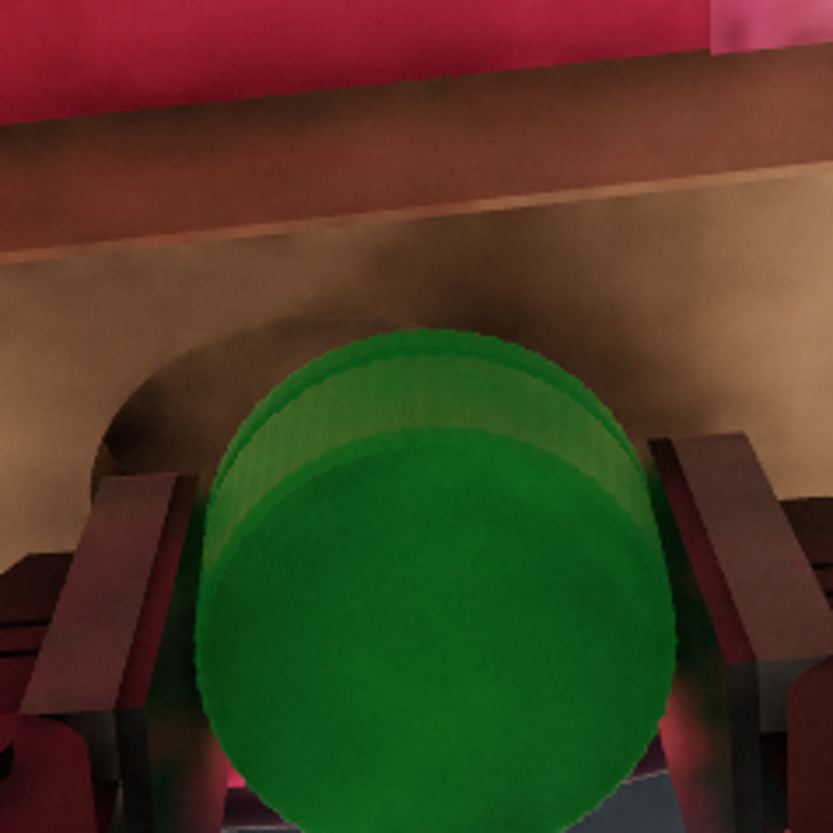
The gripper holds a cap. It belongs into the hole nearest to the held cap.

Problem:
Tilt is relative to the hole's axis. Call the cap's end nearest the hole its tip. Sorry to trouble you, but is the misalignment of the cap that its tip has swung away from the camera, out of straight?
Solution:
Yes
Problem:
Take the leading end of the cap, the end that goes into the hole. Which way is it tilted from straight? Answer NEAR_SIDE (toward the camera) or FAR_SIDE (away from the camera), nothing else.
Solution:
FAR_SIDE
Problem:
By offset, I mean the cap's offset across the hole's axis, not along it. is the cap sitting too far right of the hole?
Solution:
yes
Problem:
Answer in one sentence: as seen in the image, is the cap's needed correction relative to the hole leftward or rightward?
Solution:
Its needed correction is leftward.
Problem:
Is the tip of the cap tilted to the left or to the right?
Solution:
The tip is tilted to the right.
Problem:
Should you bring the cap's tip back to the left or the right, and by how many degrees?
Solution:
The left, 3°
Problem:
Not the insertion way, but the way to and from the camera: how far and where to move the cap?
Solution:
1.3 mm farther from the camera
